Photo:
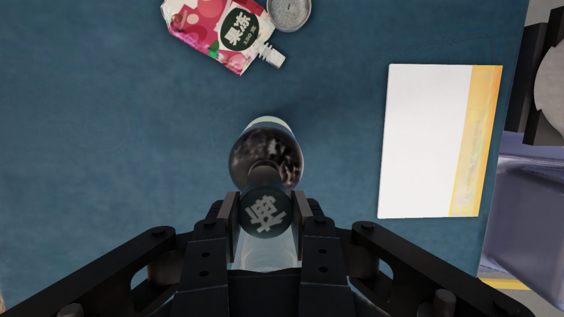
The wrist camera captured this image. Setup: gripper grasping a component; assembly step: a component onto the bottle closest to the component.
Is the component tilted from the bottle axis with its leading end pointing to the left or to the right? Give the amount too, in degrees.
1° left
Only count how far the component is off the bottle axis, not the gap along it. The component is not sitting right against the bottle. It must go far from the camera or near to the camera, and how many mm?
Near to the camera, by 1.4 mm.
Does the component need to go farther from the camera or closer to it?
Closer to the camera, by 1.4 mm.
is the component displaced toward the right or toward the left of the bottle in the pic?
toward the right
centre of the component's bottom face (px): (265,203)
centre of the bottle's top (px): (264,182)
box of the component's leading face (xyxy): [239, 178, 291, 226]
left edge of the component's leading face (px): (239,201)
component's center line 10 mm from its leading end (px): (265,210)
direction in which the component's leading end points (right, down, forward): [-0.05, -0.23, 0.97]
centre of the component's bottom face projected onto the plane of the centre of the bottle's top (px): (266,184)
